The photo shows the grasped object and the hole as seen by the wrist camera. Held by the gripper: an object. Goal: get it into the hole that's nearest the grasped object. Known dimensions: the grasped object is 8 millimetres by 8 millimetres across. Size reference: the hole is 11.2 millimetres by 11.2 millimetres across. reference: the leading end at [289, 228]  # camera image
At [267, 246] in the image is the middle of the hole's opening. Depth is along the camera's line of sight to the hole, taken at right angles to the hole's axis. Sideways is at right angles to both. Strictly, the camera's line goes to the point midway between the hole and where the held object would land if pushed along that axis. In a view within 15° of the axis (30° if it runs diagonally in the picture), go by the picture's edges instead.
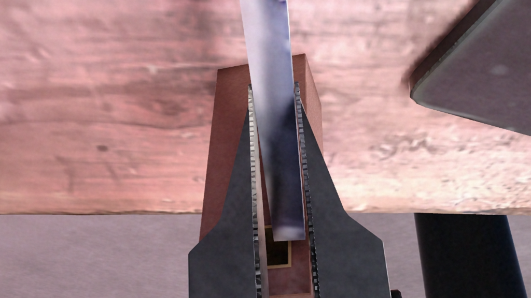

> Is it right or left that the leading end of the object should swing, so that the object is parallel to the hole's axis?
Right
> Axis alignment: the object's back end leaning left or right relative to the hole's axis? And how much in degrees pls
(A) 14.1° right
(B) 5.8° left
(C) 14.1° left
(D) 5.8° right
A
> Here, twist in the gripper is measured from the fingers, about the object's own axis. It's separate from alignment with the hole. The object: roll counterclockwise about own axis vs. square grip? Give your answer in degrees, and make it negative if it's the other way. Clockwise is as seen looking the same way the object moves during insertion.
-2.4
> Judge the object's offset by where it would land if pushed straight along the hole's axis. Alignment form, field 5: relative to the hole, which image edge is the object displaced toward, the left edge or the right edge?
Right edge
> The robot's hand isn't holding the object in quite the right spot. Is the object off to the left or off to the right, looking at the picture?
It's off to the right.
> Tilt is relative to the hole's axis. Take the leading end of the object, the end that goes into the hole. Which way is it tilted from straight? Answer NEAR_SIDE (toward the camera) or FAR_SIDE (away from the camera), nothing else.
NEAR_SIDE
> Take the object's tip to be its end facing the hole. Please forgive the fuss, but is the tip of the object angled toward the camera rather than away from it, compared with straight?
Yes
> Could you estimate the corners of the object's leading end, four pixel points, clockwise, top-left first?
[274, 217], [304, 215], [305, 239], [273, 241]
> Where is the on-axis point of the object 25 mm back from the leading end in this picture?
[281, 158]
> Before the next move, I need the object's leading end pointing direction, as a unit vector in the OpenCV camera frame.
[0.10, 0.74, 0.67]
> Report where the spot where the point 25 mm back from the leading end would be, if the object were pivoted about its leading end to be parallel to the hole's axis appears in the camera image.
[262, 177]
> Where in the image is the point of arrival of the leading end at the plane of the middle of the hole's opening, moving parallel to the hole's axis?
[296, 241]
